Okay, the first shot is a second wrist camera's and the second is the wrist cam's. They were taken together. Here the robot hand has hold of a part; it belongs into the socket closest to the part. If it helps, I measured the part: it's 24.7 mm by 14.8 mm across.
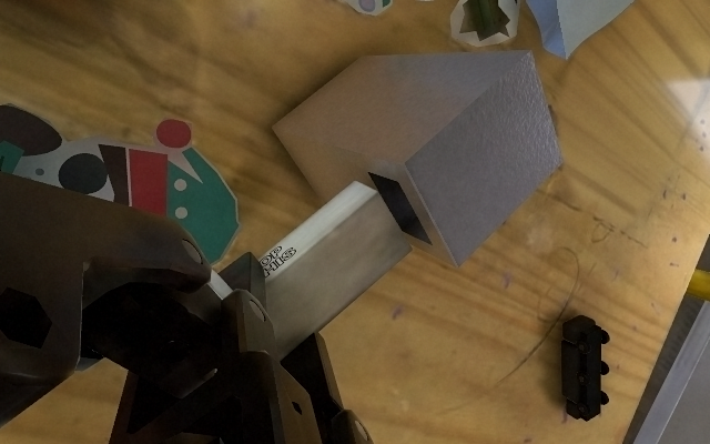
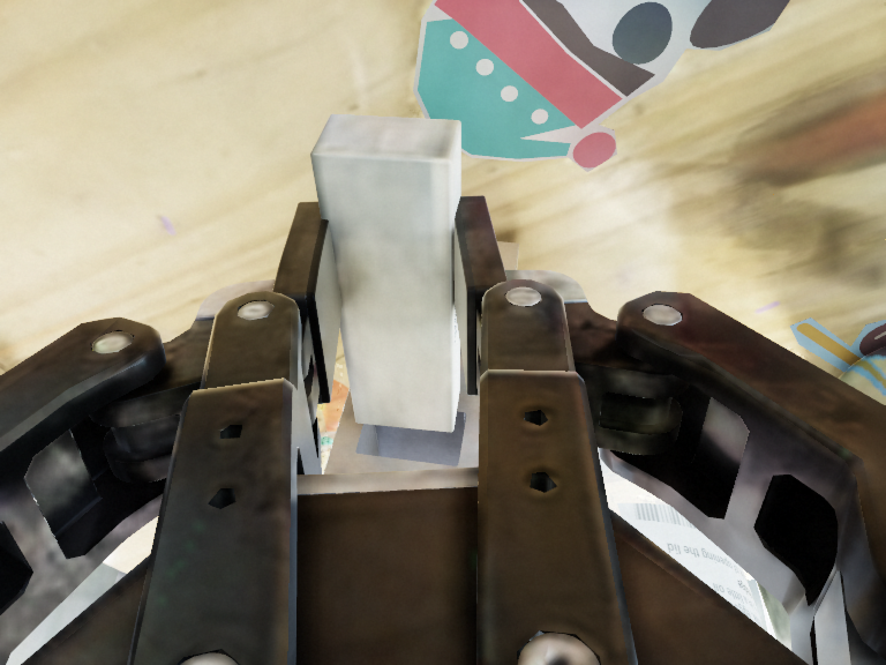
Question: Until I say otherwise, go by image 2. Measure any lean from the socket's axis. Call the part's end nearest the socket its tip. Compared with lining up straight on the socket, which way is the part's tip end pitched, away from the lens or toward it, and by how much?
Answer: Toward the lens, 4.3°
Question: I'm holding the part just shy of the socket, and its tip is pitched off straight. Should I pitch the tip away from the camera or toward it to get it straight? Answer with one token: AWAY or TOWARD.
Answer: AWAY
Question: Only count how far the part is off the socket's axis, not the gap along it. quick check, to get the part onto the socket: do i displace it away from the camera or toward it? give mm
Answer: toward the camera, 6.1 mm
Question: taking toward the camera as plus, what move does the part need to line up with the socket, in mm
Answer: +6.1 mm
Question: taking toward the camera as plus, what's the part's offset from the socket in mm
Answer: -6.1 mm
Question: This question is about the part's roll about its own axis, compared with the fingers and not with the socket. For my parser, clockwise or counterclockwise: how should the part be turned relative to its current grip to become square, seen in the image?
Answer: counterclockwise
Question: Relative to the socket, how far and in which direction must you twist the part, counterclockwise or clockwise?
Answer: Twist it 1.6° clockwise.
